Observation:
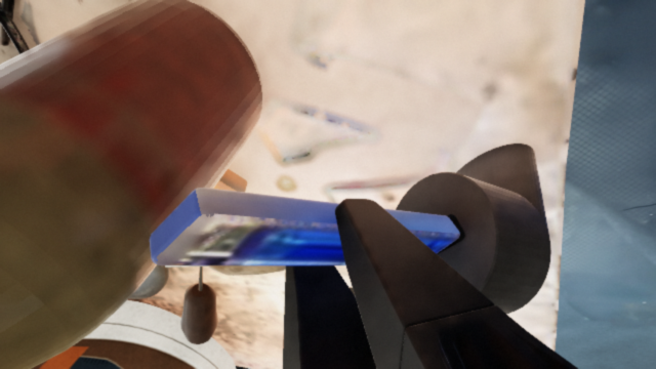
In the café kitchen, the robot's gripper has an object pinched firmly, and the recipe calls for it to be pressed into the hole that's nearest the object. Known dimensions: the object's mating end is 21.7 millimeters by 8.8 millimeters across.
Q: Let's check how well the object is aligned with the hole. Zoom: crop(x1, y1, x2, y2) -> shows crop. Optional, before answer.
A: crop(240, 29, 580, 369)
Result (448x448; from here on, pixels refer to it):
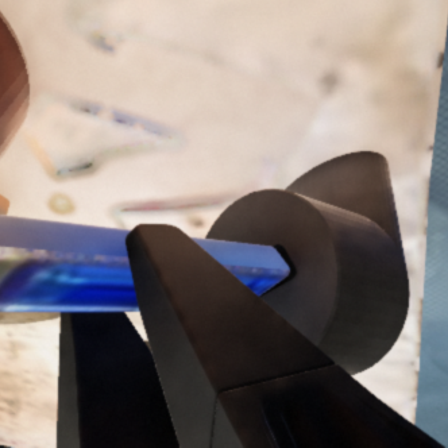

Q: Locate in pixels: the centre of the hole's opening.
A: (256, 277)

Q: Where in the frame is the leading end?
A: (255, 280)

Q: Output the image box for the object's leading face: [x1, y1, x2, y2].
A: [223, 247, 293, 311]

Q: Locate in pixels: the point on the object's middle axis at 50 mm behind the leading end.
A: (77, 270)

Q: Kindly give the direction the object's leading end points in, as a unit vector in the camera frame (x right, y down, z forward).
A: [0.82, 0.12, 0.56]

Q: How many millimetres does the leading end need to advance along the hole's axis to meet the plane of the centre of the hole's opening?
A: 2 mm

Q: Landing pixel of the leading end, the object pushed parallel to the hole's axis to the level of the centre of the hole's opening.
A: (261, 281)

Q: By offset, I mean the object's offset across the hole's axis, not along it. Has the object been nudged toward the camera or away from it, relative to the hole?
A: Toward it

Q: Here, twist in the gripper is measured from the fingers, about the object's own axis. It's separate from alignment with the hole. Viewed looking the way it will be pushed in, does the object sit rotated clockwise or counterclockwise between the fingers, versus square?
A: counterclockwise

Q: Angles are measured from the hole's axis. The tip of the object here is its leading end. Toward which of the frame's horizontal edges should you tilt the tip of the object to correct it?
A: Toward the bottom edge

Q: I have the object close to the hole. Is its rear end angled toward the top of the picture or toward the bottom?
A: Bottom

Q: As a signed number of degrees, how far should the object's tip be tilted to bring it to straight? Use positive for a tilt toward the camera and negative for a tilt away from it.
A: +2°

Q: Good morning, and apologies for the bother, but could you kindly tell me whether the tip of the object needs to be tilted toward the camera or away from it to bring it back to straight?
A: Toward

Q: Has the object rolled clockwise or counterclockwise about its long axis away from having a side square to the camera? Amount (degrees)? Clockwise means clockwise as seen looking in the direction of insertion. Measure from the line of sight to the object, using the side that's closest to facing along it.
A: Counterclockwise, 32 degrees

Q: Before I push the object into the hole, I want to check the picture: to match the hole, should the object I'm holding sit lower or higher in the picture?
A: higher

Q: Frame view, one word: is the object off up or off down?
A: down

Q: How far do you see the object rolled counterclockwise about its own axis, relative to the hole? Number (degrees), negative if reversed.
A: 4
